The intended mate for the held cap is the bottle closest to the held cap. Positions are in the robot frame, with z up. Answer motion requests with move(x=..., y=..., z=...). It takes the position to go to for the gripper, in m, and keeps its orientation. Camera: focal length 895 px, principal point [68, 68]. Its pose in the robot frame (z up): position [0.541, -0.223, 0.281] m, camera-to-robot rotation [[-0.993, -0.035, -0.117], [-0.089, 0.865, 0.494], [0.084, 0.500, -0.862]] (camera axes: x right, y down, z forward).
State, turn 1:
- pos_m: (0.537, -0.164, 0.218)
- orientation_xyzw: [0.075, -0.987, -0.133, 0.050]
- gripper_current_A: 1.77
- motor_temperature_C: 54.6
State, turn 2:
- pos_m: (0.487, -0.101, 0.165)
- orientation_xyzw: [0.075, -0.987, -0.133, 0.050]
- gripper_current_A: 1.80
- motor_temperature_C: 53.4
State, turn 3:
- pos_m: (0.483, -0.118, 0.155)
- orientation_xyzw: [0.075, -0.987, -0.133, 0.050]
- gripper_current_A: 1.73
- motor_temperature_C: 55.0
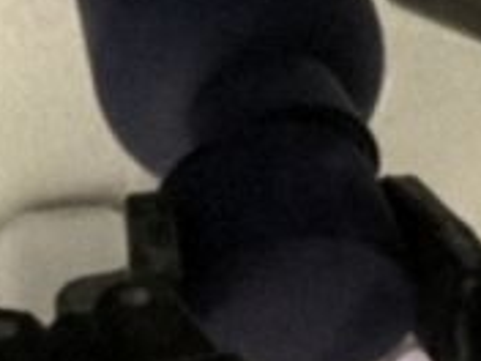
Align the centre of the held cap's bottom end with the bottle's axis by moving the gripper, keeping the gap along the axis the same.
move(x=0.473, y=-0.115, z=0.155)
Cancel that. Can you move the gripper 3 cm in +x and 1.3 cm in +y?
move(x=0.513, y=-0.105, z=0.155)
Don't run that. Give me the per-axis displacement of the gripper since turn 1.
(-0.054, 0.046, -0.063)
